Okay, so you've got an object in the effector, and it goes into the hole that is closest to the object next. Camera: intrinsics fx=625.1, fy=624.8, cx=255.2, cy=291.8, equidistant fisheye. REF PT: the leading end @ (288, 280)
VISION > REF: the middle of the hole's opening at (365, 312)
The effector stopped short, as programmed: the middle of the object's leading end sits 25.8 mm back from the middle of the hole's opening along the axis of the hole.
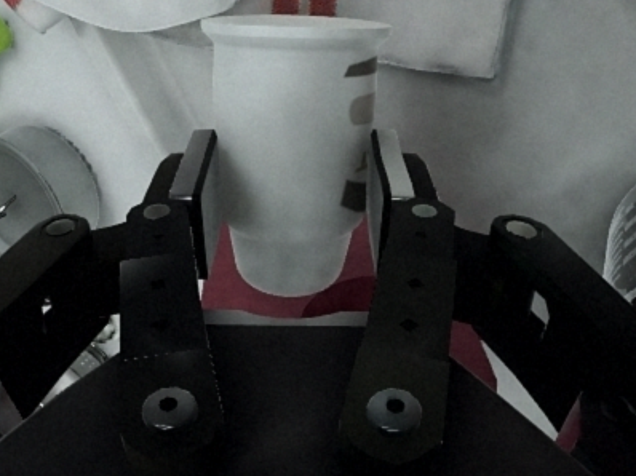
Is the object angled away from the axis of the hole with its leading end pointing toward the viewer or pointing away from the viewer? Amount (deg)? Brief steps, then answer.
If it were straight, the object would be seen about 58° from end-on
It's seen about 63° from end-on
Its tail end leans 63 - 58 = 5° away from the viewer, so its leading end points toward the viewer
Answer: toward, 5 deg

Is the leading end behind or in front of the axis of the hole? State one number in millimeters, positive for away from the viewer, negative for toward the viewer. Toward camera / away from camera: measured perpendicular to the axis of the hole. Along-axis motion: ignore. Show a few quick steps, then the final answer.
Leading end at (288, 280), hole at (365, 312)
Gap along the axis ≈ 25.8 mm
Pushed straight in, it lands at (306, 350)
Its miss has a component of 24.9 px toward the viewer
Scale that way ≈ 1.96 px/mm
Offset = 24.9 / 1.96 = 12.7 mm
Answer: -12.7

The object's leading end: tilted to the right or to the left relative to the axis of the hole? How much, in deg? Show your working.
Leading end at (288, 280)
50 mm back along its center line: (294, 102)
If it were straight, that would be at (246, 111)
The difference has a component of 48.4 px to the right
At about 4.06 px/mm, that's 48.4 / 4.06 = 11.9 mm
Its tail end leans asin(11.9 / 50) = 14° that way, so its leading end points to the left
Answer: left, 14 deg

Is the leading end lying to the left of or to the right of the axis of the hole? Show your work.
Leading end at (288, 280), hole at (365, 312)
Gap along the axis ≈ 25.8 mm
Pushed straight in, it lands at (306, 350)
Its miss has a component of 65.6 px to the left
Scale that way ≈ 3.22 px/mm
Offset = 65.6 / 3.22 = 20.4 mm
Answer: left

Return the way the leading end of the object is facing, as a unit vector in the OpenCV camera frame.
[-0.01, 0.88, 0.48]

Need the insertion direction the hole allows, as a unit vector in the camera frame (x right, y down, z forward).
[0.23, 0.81, 0.53]
